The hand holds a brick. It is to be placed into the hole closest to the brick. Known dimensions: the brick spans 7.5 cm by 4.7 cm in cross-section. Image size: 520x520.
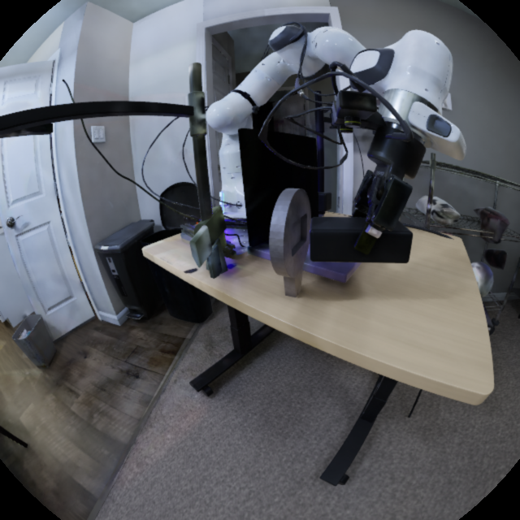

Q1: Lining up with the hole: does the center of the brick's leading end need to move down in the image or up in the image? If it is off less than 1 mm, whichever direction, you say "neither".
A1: Up
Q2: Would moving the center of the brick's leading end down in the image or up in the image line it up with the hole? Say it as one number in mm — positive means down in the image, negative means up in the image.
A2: -4.3
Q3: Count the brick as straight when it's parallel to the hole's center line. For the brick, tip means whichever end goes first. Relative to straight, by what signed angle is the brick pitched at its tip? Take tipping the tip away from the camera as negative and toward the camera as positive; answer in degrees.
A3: +11°
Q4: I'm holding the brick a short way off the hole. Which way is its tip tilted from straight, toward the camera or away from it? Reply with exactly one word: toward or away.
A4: toward
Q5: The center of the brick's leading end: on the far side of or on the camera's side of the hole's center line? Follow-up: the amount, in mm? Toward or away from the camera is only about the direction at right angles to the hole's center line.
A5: Unclear from this view: somewhere between 14.0 mm to the camera's side and 9.0 mm to the far side. A closer look or another angle would help.
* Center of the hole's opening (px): (300, 233)
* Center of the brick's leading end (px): (310, 237)
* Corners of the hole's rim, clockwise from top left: (291, 224), (307, 212), (306, 240), (291, 257)
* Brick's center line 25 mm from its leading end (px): (327, 237)
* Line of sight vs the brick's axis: 88 deg
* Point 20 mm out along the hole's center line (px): (312, 234)
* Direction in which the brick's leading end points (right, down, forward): [-0.96, -0.02, 0.26]
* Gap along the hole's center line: 18.8 mm
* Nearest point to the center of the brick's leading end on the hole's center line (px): (311, 234)
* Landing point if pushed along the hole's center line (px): (298, 236)
